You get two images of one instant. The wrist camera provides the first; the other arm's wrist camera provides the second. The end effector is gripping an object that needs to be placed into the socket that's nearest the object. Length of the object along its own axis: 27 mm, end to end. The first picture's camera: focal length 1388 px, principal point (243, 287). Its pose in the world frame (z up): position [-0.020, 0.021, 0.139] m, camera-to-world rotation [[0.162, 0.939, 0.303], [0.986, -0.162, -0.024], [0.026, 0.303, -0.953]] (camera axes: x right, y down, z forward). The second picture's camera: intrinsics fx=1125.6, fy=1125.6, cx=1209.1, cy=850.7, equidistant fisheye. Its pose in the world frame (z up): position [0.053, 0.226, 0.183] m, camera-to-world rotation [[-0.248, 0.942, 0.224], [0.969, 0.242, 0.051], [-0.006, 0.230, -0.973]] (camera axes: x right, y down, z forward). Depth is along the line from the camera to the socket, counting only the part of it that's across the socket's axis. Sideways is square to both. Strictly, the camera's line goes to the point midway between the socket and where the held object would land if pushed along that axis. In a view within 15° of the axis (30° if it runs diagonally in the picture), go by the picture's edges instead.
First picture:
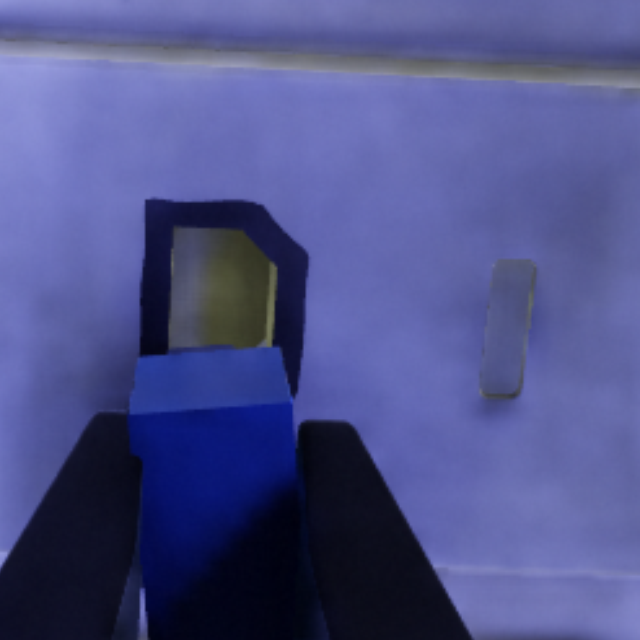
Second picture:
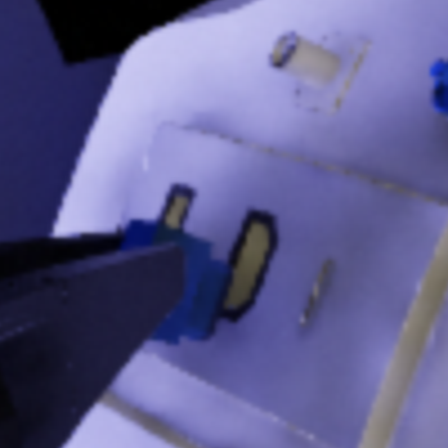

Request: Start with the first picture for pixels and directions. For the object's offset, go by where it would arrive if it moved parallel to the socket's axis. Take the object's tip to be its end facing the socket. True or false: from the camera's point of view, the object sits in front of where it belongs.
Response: False

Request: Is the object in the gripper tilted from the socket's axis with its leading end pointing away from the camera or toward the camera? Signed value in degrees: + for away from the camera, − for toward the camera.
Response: 5
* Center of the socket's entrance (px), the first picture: (221, 322)
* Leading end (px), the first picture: (217, 430)
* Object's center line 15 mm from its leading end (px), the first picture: (218, 487)
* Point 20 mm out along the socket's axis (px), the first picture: (224, 403)
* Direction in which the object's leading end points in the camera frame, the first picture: [-0.03, -0.21, 0.98]
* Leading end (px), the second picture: (213, 303)
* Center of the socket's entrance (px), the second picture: (246, 267)
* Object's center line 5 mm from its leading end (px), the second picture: (197, 297)
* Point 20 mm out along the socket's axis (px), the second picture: (179, 251)
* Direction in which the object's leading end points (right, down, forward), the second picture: [-0.03, -0.14, 0.99]
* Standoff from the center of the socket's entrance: 5.4 mm
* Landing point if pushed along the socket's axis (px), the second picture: (231, 306)
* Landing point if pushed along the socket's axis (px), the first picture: (216, 407)

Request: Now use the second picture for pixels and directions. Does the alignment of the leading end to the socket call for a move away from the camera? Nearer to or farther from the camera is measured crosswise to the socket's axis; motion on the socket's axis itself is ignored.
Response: No
